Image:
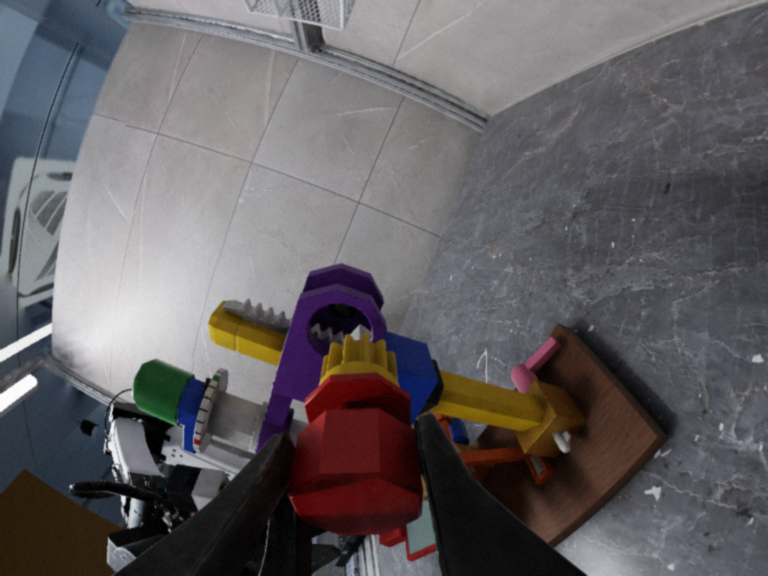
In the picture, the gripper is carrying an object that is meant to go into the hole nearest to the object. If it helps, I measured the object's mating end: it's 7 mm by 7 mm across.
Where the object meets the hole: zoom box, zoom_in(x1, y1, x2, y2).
zoom_in(310, 270, 430, 390)
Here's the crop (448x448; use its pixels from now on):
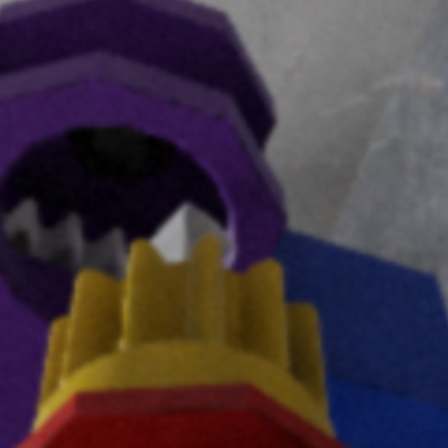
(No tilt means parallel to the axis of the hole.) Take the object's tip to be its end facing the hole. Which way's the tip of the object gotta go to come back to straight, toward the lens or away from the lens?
Away
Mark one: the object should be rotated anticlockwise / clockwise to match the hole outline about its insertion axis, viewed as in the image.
anticlockwise
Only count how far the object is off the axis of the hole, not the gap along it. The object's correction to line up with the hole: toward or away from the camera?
Away
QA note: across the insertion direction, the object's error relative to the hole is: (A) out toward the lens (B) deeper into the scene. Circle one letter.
A
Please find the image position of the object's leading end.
(190, 224)
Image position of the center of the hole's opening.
(123, 134)
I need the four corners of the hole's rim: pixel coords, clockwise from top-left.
(106, 101), (158, 120), (139, 166), (88, 148)
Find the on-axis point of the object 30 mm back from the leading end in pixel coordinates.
(185, 392)
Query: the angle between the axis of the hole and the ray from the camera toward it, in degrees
26.0°
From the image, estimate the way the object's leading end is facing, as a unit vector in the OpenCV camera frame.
[-0.04, -0.43, 0.90]
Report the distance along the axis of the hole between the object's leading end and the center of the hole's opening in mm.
32 mm
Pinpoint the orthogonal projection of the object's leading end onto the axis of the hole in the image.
(110, 255)
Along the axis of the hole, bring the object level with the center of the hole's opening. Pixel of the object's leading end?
(190, 106)
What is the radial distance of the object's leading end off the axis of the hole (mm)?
10 mm
